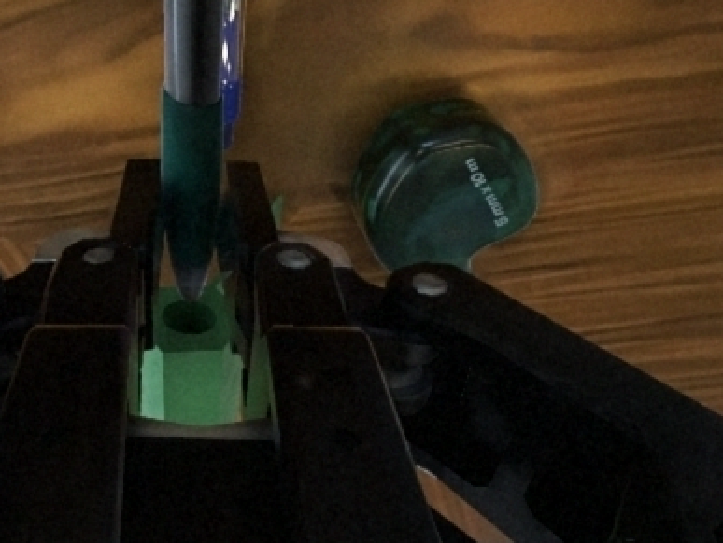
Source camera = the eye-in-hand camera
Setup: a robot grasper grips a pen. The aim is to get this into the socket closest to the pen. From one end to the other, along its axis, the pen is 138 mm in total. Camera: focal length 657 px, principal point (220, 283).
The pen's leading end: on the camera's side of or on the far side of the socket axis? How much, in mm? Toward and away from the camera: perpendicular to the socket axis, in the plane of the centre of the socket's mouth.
camera's side, 4.6 mm

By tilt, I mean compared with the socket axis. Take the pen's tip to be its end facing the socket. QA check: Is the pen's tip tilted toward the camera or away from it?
The tip is tilted 7.0° away from the camera.

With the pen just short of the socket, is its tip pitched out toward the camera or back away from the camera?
Back away from the camera

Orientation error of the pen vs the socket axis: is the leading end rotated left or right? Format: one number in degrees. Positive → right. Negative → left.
-0.8

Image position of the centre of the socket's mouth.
(189, 316)

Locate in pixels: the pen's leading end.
(189, 298)

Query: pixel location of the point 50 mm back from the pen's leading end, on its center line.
(194, 100)

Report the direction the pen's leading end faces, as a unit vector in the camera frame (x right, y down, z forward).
[-0.05, 0.69, 0.72]

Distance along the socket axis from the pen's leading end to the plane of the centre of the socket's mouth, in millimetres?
9.8 mm

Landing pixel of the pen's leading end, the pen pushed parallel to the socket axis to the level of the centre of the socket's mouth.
(189, 330)
